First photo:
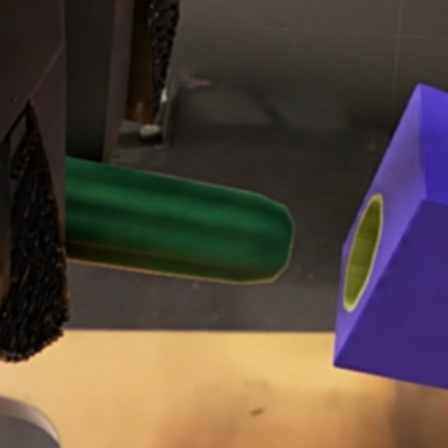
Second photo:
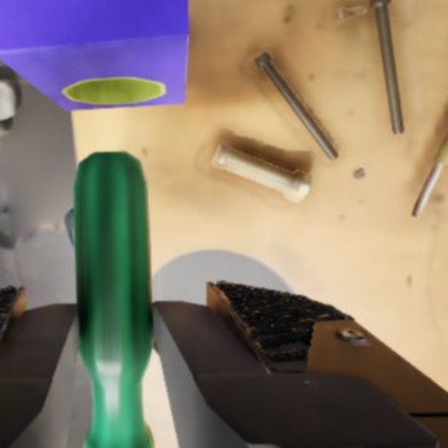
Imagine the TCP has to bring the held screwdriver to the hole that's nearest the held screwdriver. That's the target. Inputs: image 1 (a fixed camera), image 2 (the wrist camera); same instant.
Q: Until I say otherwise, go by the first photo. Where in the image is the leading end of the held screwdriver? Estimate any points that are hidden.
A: (291, 245)
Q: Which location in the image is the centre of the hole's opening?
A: (362, 251)
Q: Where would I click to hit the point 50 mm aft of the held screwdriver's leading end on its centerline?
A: (75, 209)
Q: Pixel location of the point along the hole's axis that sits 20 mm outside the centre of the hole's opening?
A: (281, 231)
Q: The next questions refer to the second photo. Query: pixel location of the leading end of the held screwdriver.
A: (109, 151)
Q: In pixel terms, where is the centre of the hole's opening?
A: (114, 92)
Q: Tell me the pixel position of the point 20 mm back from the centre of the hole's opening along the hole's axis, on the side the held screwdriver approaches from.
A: (116, 161)
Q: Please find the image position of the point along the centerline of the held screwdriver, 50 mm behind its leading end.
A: (114, 309)
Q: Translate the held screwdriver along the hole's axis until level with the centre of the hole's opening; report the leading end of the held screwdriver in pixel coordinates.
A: (108, 98)
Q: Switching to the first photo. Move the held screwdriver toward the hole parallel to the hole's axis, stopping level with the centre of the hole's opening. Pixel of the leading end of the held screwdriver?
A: (354, 261)
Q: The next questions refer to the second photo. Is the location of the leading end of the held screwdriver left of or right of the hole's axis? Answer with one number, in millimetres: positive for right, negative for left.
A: -1.8
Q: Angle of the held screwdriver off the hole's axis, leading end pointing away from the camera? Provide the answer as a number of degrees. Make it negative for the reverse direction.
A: -8
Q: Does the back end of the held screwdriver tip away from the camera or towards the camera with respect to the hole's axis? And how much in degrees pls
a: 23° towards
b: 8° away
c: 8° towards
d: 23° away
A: b
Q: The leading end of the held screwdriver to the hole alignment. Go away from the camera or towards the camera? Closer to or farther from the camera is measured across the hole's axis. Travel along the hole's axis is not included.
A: Towards
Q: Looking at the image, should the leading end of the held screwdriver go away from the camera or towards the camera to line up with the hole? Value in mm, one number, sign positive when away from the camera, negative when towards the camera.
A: -7.4
